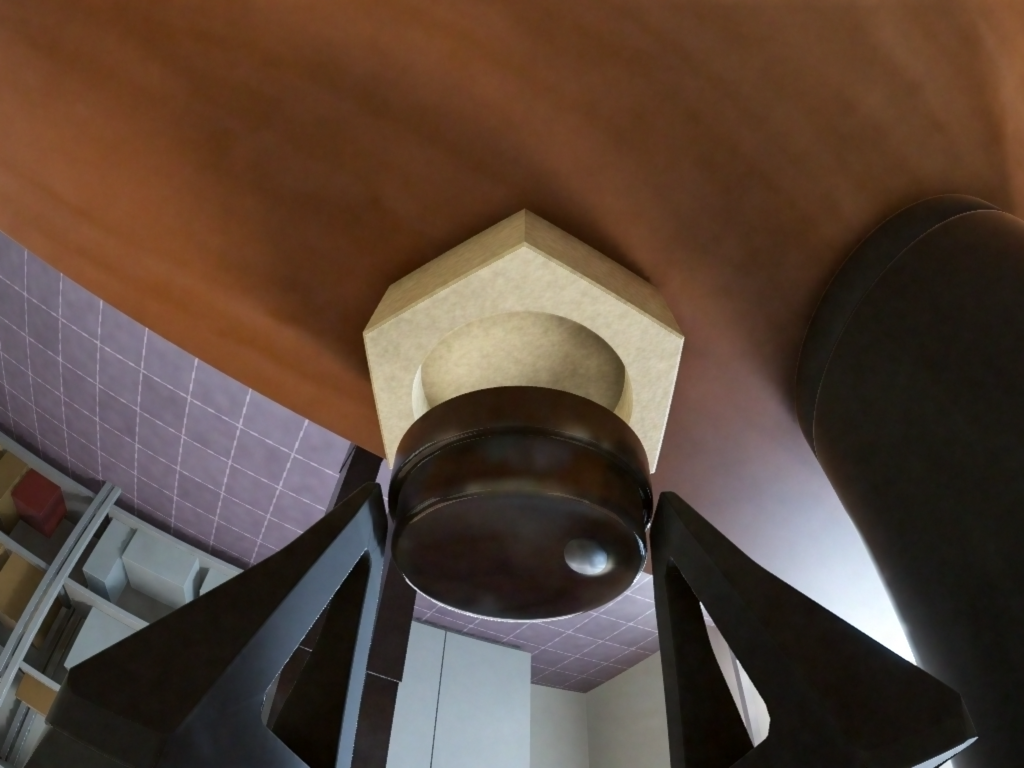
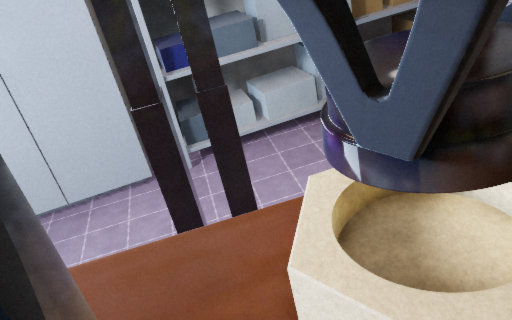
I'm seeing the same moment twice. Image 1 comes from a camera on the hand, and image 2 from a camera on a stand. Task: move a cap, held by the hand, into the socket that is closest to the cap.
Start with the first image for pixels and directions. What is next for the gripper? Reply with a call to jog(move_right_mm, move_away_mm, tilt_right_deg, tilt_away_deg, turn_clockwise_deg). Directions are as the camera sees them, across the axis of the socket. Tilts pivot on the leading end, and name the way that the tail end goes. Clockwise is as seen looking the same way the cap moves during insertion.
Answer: jog(0.0, -0.2, 1, -3, 0)
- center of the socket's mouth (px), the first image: (522, 410)
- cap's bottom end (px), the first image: (521, 486)
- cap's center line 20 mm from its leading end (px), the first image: (518, 556)
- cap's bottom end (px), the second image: (432, 131)
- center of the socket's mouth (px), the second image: (432, 213)
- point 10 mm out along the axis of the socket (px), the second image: (432, 188)
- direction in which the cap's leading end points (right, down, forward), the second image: [0.23, 0.86, 0.45]
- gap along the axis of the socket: 29.9 mm
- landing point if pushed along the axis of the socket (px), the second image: (431, 213)
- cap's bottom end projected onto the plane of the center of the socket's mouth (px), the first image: (522, 411)
